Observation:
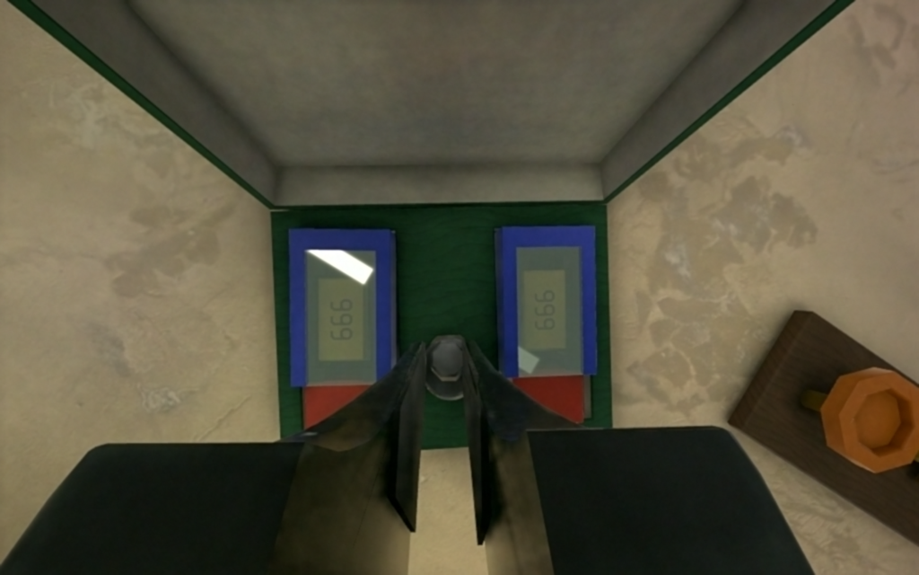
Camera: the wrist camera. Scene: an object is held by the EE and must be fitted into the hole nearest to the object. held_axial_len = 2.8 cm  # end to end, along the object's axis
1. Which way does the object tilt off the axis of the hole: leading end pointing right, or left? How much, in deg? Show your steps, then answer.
Leading end at (450, 371)
20 mm back along its center line: (448, 362)
If it were straight, that would be at (452, 384)
The difference has a component of 3.4 px left
At about 2.4 px/mm, that's 3.4 / 2.4 = 1.4 mm
Its tail end leans asin(1.4 / 20) = 4° that way, so its leading end points right
Answer: right, 4°

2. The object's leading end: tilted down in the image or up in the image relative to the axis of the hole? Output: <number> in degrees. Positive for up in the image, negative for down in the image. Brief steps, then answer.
Leading end at (450, 371)
20 mm back along its center line: (448, 362)
If it were straight, that would be at (452, 384)
The difference has a component of 20.0 px up in the image
At about 2.39 px/mm, that's 20.0 / 2.39 = 8.4 mm
Its tail end leans asin(8.4 / 20) = 25° that way, so its leading end points down in the image
Answer: -25

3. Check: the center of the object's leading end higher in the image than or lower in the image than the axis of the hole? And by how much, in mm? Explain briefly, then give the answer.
Leading end at (450, 371), hole at (449, 363)
Gap along the axis ≈ 14.5 mm
Pushed straight in, it lands at (449, 364)
Its miss has a component of 0.3 px down in the image
Scale that way ≈ 1.94 px/mm
Offset = 0.3 / 1.94 = 0.2 mm
Answer: lower, 0.2 mm
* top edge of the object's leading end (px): (450, 344)
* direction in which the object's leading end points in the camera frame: [0.01, 0.40, 0.91]
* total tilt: 25°
